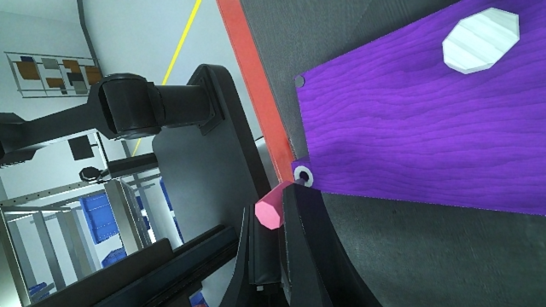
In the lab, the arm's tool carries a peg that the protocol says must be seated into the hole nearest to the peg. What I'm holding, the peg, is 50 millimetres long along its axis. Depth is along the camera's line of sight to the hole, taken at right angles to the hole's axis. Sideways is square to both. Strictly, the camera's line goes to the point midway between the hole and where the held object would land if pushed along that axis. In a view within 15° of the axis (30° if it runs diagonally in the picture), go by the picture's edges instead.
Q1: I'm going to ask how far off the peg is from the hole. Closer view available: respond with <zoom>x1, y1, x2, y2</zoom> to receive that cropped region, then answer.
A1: <zoom>260, 140, 360, 240</zoom>
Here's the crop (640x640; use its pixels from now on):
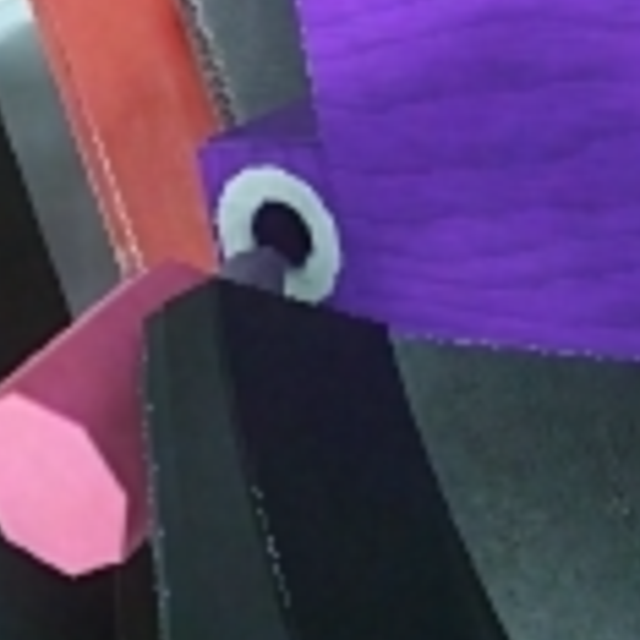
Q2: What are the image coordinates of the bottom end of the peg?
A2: (273, 262)
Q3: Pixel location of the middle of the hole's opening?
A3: (276, 237)
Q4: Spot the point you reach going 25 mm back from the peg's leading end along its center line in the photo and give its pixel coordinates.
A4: (173, 358)
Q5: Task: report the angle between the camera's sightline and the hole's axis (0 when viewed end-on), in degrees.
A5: 42
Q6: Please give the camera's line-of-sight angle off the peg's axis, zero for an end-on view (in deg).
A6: 38
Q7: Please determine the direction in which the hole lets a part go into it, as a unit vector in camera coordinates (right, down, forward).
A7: [0.70, -0.24, 0.68]
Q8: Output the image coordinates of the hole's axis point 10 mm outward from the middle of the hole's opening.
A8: (228, 264)
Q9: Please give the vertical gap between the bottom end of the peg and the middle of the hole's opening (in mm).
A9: 3.5
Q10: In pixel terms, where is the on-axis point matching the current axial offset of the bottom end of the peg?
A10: (260, 246)
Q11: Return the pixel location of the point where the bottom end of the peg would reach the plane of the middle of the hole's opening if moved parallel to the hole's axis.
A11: (289, 252)
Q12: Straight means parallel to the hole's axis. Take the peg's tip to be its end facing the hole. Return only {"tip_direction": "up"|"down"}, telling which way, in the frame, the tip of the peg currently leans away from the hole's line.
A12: {"tip_direction": "up"}
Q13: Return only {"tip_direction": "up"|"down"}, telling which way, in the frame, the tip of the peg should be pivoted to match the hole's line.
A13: {"tip_direction": "down"}
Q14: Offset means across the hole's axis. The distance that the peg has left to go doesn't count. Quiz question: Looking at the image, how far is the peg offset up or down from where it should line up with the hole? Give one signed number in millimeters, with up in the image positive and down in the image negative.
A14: -2.4 mm
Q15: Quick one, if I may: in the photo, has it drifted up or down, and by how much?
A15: Down, 2.4 mm
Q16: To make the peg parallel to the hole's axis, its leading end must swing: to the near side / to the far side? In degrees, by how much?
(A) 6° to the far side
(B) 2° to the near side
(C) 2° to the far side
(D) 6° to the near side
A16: D
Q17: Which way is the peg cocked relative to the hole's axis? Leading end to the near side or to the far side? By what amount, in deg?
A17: 6° to the far side
